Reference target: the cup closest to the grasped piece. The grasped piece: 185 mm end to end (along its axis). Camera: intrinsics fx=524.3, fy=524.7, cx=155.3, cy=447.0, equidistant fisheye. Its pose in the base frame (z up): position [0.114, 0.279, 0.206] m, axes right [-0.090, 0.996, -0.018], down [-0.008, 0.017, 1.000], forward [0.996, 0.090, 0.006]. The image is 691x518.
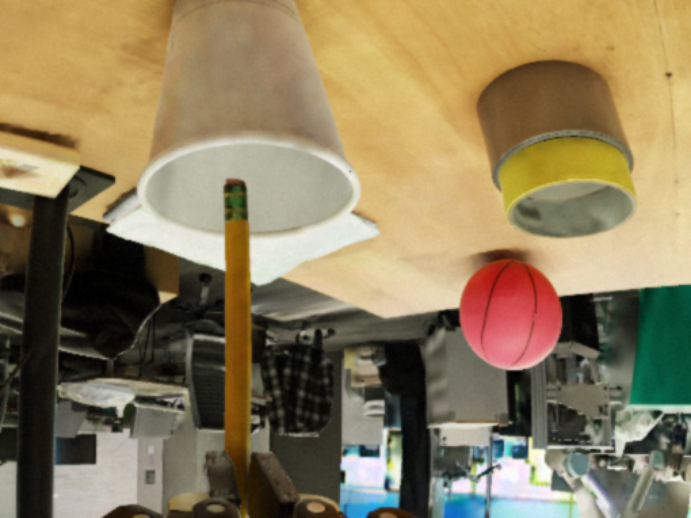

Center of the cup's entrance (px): (249, 199)
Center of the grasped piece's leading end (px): (235, 179)
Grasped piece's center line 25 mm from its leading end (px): (236, 239)
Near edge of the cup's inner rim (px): (248, 144)
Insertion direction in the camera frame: [0.02, -1.00, -0.01]
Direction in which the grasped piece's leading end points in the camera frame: [0.02, -1.00, 0.01]

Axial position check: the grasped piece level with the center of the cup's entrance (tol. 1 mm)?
Yes
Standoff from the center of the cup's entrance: 0.1 mm
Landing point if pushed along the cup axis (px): (235, 179)
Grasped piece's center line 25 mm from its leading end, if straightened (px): (236, 239)

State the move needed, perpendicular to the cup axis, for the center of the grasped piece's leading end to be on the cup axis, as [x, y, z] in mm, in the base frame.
[15.3, 9.3, 0.0]

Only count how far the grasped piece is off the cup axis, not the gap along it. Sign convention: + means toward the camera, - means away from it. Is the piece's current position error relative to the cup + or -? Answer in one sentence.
The error is +.

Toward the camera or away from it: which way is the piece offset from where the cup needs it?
Toward

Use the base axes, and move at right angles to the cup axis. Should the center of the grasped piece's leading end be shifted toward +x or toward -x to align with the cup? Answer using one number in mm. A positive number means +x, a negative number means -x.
15.3

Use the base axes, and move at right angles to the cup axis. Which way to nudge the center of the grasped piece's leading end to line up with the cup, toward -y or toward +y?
+y

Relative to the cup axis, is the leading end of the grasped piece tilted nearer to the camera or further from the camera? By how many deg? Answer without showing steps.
Further, 1°

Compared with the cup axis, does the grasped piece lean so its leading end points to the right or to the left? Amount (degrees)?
0°

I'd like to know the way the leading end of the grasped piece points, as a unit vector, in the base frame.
[0.01, 0.00, -1.00]

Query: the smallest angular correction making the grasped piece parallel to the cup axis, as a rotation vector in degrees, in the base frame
[0, 1, 0]
